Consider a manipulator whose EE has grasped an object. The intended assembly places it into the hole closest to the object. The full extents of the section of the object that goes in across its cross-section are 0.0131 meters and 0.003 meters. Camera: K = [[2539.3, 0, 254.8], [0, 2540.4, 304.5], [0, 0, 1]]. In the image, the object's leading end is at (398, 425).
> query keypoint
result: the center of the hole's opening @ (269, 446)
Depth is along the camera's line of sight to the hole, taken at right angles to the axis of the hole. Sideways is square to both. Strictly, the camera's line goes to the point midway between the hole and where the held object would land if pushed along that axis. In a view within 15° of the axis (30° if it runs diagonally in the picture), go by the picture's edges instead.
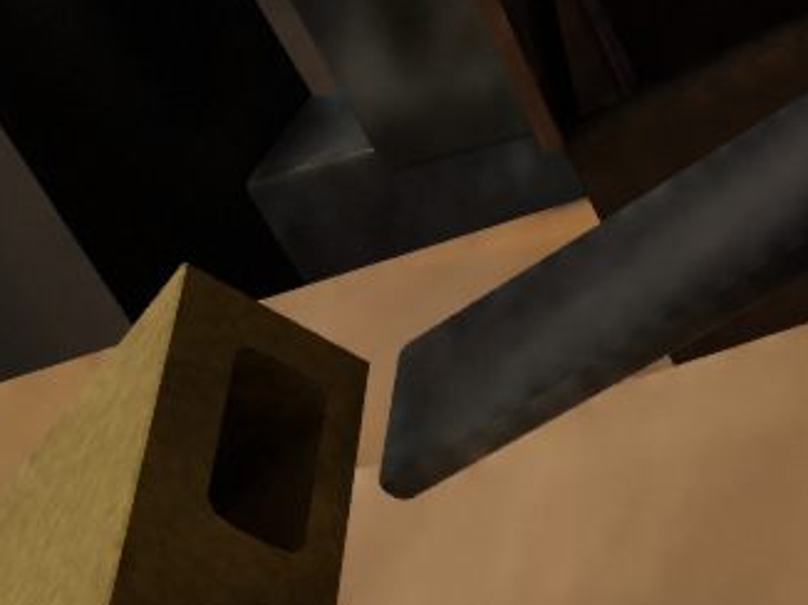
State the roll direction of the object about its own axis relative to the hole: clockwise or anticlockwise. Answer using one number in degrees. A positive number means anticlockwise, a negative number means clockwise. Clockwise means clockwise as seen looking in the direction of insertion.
4.4

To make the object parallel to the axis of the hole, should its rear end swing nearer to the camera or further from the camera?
further

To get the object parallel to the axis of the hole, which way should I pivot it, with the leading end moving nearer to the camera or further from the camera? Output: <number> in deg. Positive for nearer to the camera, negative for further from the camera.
5.6

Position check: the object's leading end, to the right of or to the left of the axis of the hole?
right

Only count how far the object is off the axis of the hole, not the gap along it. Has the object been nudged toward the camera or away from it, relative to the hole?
Away from it

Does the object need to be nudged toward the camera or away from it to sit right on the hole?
Toward it
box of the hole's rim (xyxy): [207, 346, 326, 552]
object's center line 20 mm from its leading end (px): (595, 308)
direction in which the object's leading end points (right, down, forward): [-0.61, 0.42, 0.67]
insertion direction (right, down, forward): [-0.51, 0.61, 0.60]
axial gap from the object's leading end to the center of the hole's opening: 3 mm
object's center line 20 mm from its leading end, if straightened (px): (563, 249)
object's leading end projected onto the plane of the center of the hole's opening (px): (379, 446)
